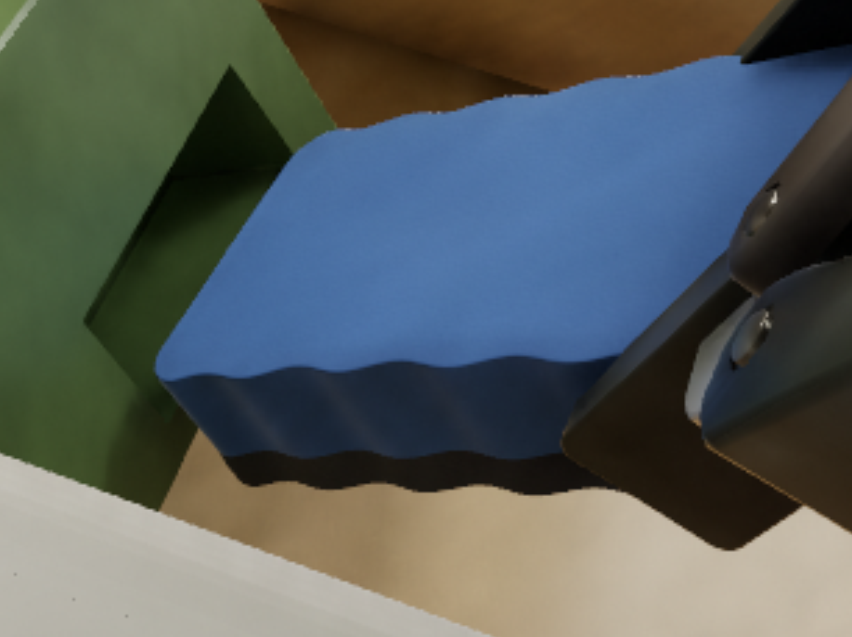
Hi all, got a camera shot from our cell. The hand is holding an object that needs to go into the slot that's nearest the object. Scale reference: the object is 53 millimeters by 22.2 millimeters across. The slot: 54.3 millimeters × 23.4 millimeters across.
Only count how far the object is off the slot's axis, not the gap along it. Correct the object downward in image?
No
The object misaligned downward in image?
Yes
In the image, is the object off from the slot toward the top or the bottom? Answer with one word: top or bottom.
bottom
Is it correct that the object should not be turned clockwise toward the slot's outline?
Yes
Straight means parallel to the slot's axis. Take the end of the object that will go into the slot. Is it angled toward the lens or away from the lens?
Away from the lens
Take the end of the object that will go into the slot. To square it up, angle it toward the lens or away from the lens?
Toward the lens
